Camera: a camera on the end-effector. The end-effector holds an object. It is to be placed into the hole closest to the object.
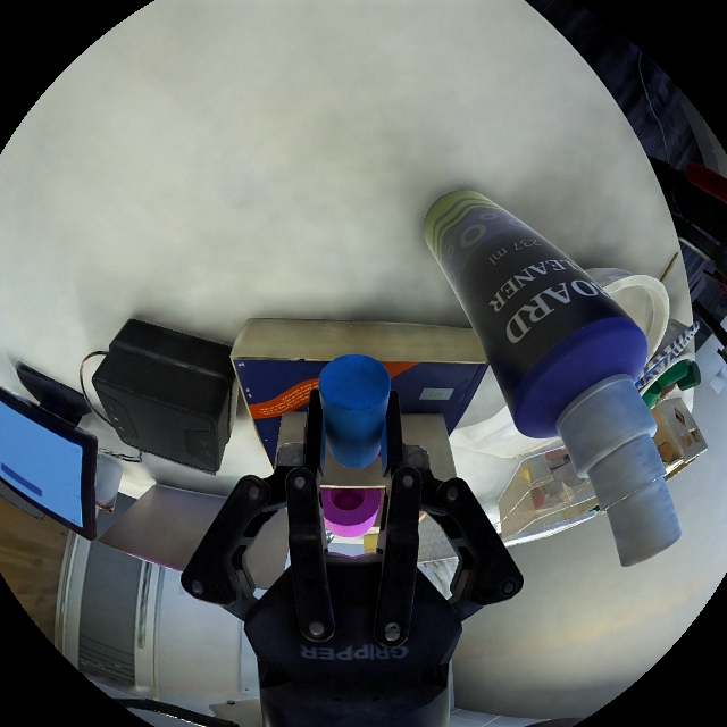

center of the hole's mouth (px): (347, 494)
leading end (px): (354, 444)
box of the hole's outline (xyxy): [330, 478, 365, 510]
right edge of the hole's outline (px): (365, 493)
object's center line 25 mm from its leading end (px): (354, 423)
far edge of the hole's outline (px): (347, 478)
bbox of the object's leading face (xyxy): [329, 422, 380, 468]
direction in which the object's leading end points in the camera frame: [-0.02, 0.66, 0.75]
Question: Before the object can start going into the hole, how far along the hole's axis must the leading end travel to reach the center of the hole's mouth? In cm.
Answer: Unclear at this size: roughly 7.80 to 10.50 cm. A closer look would settle it.
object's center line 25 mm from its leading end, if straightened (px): (355, 420)
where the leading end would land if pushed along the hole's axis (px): (354, 499)
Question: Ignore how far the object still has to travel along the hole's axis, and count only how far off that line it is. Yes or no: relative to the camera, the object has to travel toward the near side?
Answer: No
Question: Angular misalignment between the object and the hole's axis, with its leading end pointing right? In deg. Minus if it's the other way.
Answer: 0.8
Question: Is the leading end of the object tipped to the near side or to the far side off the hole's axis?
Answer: far side
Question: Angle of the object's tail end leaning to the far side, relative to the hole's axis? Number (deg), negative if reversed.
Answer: -3.0
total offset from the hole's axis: 0.75 cm
